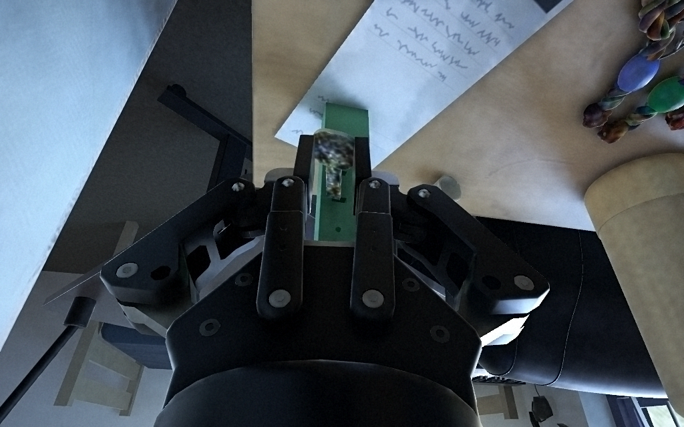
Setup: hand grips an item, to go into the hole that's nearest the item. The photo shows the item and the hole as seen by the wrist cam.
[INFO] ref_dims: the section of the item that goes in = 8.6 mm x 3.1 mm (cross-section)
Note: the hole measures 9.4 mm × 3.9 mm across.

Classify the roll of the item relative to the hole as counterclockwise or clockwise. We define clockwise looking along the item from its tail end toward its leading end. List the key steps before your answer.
Across its leading end, its midline runs from x=327, y=194 to x=340, y=198
Matched to the hole, that would run from x=326, y=196 to x=340, y=196
So it's rolled about 15° clockwise
Answer: clockwise

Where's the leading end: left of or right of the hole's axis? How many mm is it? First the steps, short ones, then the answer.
Leading end at x=333, y=196, hole at x=339, y=199
Gap along the axis ≈ 2.7 mm
Pushed straight in, it lands at x=332, y=198
Its miss has a component of 6.1 px left
Scale that way ≈ 1.62 px/mm
Offset = 6.1 / 1.62 = 3.8 mm
Answer: 3.8 mm left

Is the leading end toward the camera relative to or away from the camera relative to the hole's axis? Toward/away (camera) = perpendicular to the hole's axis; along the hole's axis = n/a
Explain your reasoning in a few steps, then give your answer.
Leading end at x=333, y=196, hole at x=339, y=199
Gap along the axis ≈ 2.7 mm
Pushed straight in, it lands at x=332, y=198
Its miss has a component of 1.6 px toward the camera
Scale that way ≈ 1.31 px/mm
Offset = 1.6 / 1.31 = 1.2 mm
Answer: toward

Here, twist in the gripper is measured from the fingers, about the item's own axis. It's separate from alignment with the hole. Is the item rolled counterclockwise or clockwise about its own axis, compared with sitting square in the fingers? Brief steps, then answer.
Across its leading end, its midline runs from x=327, y=194 to x=340, y=198
Square in the fingers, that would run from x=326, y=196 to x=340, y=196
So it's rolled about 14° clockwise
Answer: clockwise
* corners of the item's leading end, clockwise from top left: x=327, y=192, x=341, y=196, x=339, y=200, x=326, y=196
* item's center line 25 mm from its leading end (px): x=334, y=170
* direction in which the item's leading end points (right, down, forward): [-0.03, 0.54, 0.84]
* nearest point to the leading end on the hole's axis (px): x=340, y=197
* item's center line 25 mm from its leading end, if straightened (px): x=342, y=171
